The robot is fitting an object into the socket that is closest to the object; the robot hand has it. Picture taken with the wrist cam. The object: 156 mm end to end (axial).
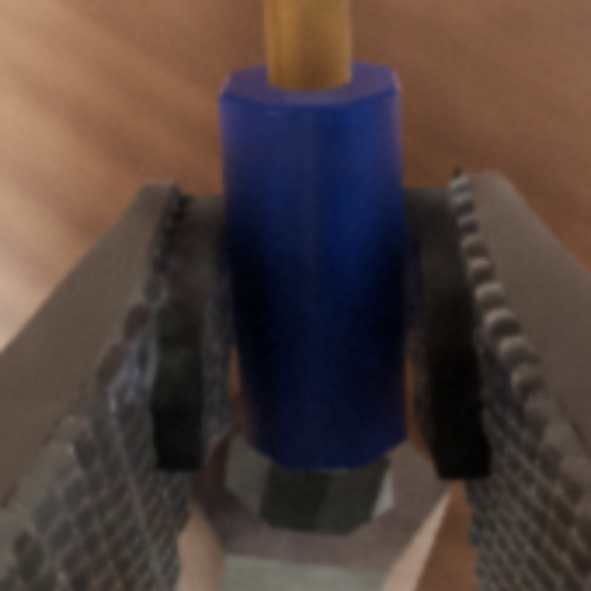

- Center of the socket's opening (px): (310, 473)
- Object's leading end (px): (326, 429)
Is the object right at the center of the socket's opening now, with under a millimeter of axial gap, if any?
No
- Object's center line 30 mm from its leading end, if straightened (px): (388, 170)
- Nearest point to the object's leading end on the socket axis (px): (320, 430)
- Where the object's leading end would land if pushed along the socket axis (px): (315, 472)
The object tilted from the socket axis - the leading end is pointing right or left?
Right
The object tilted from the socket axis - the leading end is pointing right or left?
Right
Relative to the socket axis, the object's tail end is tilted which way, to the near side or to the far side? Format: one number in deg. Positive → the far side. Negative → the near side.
6
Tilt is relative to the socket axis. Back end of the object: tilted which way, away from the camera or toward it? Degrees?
Away from the camera, 6°
